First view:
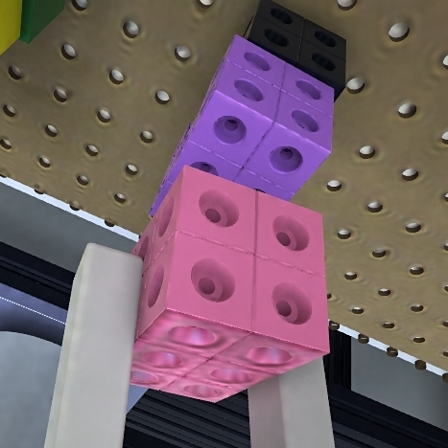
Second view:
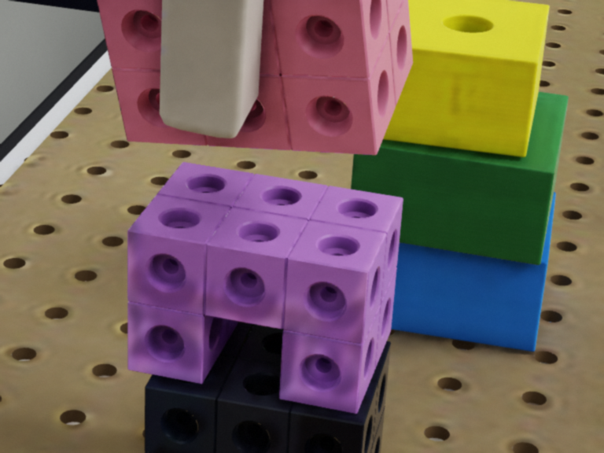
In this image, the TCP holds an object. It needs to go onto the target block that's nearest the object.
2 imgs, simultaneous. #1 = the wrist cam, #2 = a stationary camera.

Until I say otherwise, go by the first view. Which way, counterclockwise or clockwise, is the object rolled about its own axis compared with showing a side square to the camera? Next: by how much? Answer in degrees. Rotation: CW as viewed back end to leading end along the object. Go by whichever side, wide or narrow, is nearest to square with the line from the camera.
22 deg clockwise
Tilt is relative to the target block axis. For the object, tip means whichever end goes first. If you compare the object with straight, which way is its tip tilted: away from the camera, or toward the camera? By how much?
Toward the camera, 10 degrees
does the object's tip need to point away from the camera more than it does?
yes
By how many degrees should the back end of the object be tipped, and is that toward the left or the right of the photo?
8°, toward the left.
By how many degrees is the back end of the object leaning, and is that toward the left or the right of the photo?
8°, toward the right.
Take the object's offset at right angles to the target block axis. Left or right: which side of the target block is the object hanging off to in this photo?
left
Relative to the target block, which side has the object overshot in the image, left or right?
Left
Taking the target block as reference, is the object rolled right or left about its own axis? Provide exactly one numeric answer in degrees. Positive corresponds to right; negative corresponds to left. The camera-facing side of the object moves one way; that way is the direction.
+1
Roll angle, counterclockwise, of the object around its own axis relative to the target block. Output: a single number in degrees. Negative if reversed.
-1
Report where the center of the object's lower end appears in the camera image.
[207, 244]
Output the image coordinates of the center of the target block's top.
[228, 187]
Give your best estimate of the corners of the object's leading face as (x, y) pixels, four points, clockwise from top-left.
[185, 163], [323, 213], [222, 297], [120, 268]
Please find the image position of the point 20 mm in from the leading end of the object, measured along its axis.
[202, 301]
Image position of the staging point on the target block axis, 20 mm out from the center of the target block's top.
[218, 225]
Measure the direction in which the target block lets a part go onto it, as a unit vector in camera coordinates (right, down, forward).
[0.25, -0.74, 0.62]
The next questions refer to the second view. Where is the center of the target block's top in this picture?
[269, 212]
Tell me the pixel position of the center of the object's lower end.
[272, 101]
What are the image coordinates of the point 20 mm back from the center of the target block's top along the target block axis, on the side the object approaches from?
[273, 138]
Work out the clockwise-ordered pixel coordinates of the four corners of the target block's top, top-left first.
[181, 160], [405, 196], [370, 272], [125, 230]
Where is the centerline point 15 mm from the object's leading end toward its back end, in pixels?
[265, 47]
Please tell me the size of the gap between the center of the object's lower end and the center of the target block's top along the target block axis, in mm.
28.8
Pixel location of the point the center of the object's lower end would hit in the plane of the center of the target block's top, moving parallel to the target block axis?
[267, 209]
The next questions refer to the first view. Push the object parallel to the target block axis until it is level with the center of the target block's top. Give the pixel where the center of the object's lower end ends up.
[223, 187]
